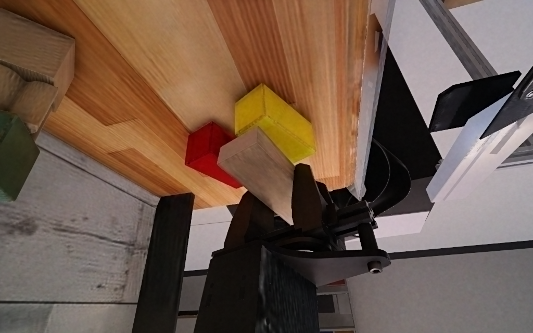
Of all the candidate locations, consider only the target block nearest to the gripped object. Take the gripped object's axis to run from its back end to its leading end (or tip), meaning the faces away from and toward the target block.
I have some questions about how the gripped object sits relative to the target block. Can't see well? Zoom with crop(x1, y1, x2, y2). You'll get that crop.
crop(200, 70, 360, 230)
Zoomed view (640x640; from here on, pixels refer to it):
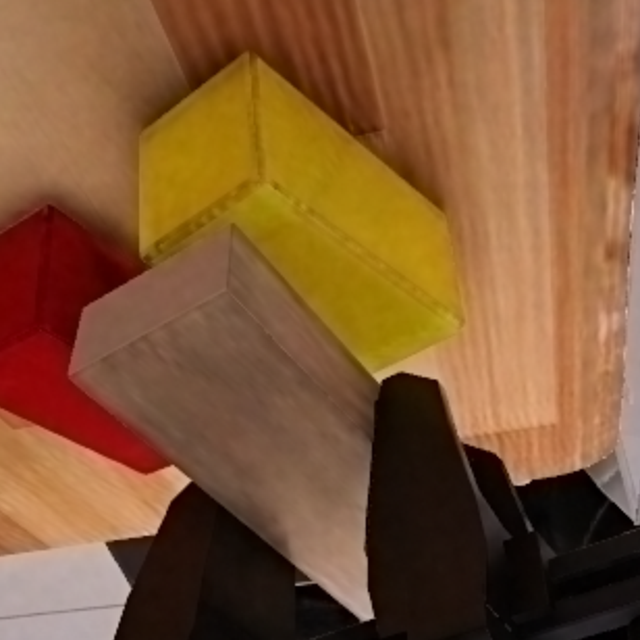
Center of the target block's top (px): [314, 300]
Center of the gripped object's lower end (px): [325, 434]
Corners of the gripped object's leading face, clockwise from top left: [82, 305], [232, 218], [517, 535], [388, 580]
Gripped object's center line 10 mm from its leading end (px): [326, 481]
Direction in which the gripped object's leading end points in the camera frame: [0.02, -0.72, 0.69]
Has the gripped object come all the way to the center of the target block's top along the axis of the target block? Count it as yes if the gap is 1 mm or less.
No
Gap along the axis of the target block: 25 mm
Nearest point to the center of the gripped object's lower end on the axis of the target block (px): [324, 423]
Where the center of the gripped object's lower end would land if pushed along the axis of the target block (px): [315, 312]
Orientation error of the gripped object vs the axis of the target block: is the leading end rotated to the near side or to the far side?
Far side
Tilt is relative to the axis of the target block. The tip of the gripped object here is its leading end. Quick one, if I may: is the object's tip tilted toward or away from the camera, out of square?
Away
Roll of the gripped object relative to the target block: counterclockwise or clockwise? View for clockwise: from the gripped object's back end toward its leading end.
Clockwise
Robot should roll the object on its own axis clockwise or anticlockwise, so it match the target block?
anticlockwise
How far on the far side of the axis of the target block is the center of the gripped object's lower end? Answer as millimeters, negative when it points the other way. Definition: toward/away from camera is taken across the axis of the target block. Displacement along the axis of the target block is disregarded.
4
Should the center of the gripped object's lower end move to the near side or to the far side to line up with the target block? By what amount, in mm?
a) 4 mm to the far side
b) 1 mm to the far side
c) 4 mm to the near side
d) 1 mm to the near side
c
